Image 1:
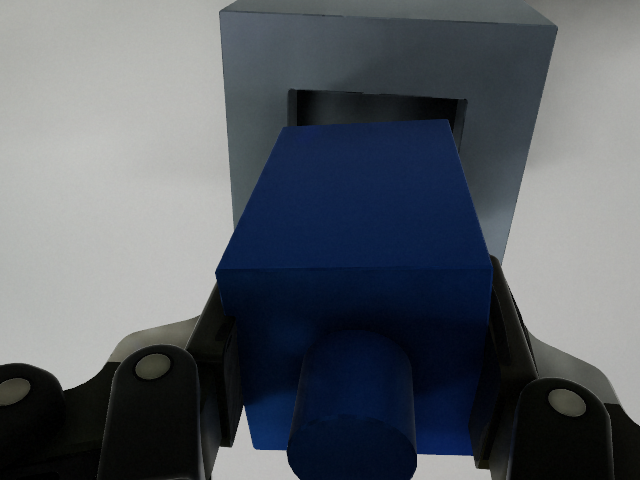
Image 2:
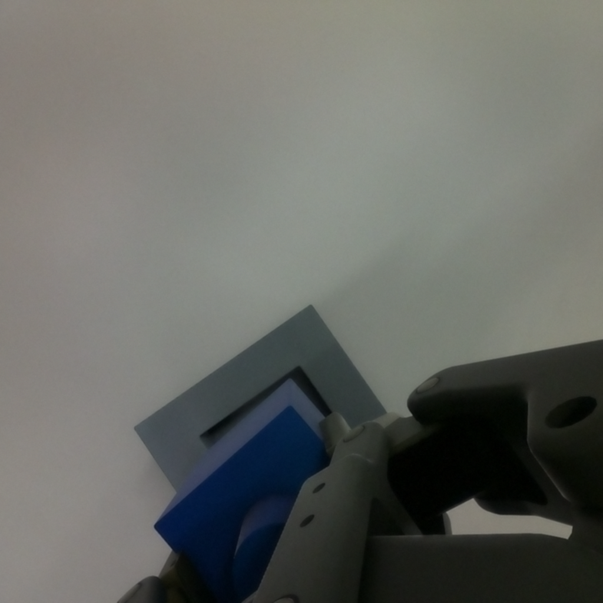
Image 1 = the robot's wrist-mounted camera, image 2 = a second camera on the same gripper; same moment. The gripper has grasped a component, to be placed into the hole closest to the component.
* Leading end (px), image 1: [366, 197]
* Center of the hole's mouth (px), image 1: [369, 175]
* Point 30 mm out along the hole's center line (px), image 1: [365, 223]
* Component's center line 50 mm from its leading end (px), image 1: [360, 304]
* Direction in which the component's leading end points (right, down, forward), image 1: [0.10, -0.51, 0.85]
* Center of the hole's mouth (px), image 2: [284, 451]
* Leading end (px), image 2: [284, 459]
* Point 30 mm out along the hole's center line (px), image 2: [284, 470]
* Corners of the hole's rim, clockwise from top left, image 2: [198, 436], [299, 364], [369, 465], [268, 540]
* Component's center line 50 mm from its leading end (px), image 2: [282, 505]
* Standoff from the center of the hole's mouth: 14.4 mm
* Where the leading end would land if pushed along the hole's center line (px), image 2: [284, 450]
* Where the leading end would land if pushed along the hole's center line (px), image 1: [368, 176]
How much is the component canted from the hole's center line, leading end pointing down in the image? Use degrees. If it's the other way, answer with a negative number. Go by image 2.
-1
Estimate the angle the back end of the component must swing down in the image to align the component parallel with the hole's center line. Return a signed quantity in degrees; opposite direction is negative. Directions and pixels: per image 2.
-1
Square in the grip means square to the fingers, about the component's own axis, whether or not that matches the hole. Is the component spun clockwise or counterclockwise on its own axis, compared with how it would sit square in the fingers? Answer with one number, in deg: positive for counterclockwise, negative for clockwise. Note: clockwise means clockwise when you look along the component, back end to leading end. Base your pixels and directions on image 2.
6
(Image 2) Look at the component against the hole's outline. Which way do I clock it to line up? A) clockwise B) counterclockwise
A
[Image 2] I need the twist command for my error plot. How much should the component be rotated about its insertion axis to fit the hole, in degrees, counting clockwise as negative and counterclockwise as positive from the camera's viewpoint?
-6°
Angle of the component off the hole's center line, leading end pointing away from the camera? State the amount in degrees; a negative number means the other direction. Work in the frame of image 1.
0
